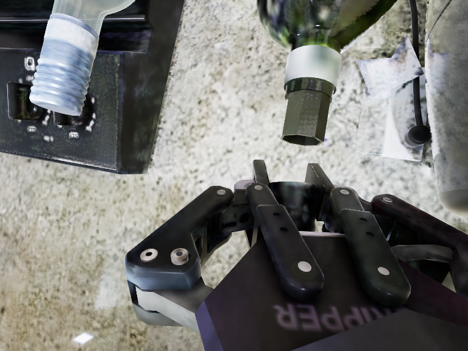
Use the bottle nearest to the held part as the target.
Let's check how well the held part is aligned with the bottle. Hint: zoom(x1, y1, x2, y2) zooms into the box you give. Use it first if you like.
zoom(220, 100, 350, 230)
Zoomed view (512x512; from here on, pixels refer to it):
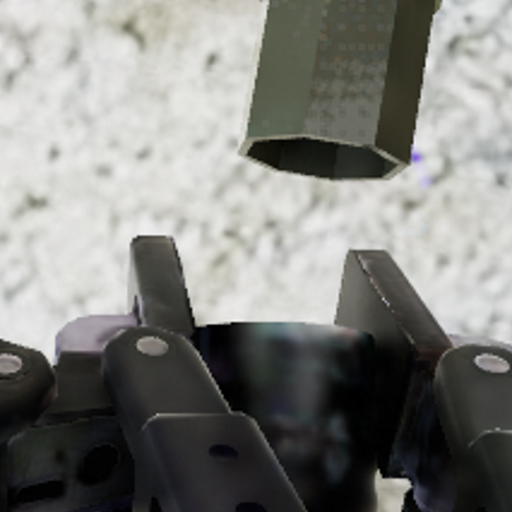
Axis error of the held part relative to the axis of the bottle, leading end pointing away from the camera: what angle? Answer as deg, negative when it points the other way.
5
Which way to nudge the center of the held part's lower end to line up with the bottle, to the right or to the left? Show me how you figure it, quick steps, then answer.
Leading end at (271, 339), bottle at (319, 159)
Gap along the axis ≈ 27.1 mm
Pushed straight on, it lands at (299, 170)
Its miss has a component of 18.7 px to the left
Scale that way ≈ 6.67 px/mm
Offset = 18.7 / 6.67 = 2.8 mm
Final answer: right
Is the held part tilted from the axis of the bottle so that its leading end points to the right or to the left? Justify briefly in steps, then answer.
Leading end at (271, 339)
10 mm back along its center line: (271, 403)
If it were straight, that would be at (260, 402)
The difference has a component of 10.7 px to the right
At about 6.63 px/mm, that's 10.7 / 6.63 = 1.6 mm
Its tail end leans asin(1.6 / 10) = 9° that way, so its leading end points to the left
Final answer: left
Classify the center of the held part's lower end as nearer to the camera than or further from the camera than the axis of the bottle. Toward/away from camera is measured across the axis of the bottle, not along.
further
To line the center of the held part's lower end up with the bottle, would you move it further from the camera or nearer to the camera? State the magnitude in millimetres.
nearer, 8.2 mm
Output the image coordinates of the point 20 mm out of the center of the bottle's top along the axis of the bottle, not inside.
(298, 290)
